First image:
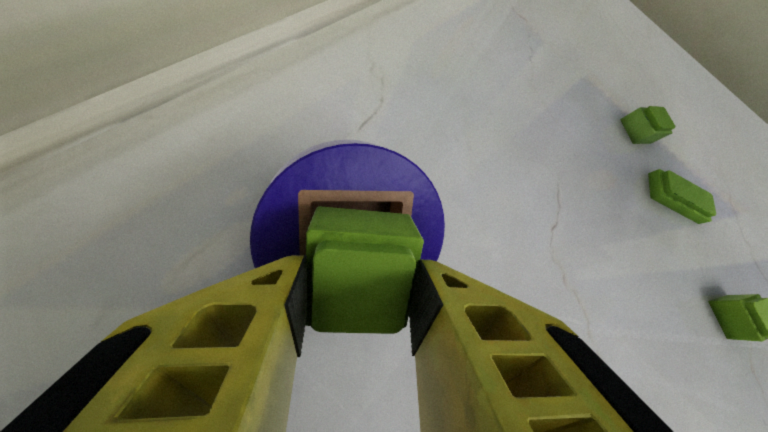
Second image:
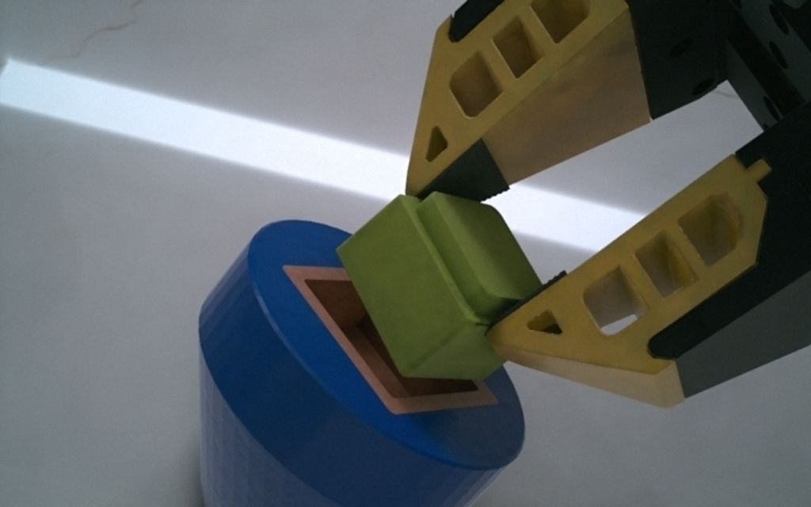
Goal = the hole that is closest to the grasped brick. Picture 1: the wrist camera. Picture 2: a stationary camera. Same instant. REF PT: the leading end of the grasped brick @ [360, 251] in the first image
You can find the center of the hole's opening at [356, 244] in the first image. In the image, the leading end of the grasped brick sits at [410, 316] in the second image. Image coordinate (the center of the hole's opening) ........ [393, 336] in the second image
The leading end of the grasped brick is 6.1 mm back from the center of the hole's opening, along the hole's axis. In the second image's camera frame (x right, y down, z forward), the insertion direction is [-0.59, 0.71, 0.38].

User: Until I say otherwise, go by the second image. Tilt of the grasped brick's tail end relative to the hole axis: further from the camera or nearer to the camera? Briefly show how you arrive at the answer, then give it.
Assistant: Leading end at [410, 316]
20 mm back along its center line: [478, 260]
If it were straight, that would be at [468, 248]
The difference has a component of 1.3 px nearer to the camera
At about 1.7 px/mm, that's 1.3 / 1.7 = 0.8 mm
Its tail end leans asin(0.8 / 20) = 2° that way, so its leading end points further from the camera
Answer: Nearer

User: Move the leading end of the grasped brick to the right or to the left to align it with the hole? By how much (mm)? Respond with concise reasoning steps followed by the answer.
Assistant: Leading end at [410, 316], hole at [393, 336]
Gap along the axis ≈ 6.1 mm
Pushed straight in, it lands at [393, 335]
Its miss has a component of 0.2 px to the right
Scale that way ≈ 4.69 px/mm
Offset = 0.2 / 4.69 = 0.0 mm
Answer: 0.0 mm

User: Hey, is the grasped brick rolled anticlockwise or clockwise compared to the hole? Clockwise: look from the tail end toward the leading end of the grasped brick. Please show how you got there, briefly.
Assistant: Across its leading end, its midline runs from [378, 255] to [444, 379]
Matched to the hole, that would run from [376, 255] to [446, 379]
So it's rolled about 3° clockwise
Answer: Clockwise

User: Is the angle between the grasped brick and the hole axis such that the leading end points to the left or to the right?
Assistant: Left
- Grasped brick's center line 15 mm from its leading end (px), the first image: [361, 276]
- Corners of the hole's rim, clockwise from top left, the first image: [310, 201], [403, 201], [395, 279], [311, 286]
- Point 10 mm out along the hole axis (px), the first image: [362, 256]
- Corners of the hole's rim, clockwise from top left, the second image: [302, 278], [394, 282], [480, 390], [392, 398]
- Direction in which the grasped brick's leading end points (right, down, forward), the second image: [-0.70, 0.59, 0.41]
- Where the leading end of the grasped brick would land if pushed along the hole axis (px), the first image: [357, 244]
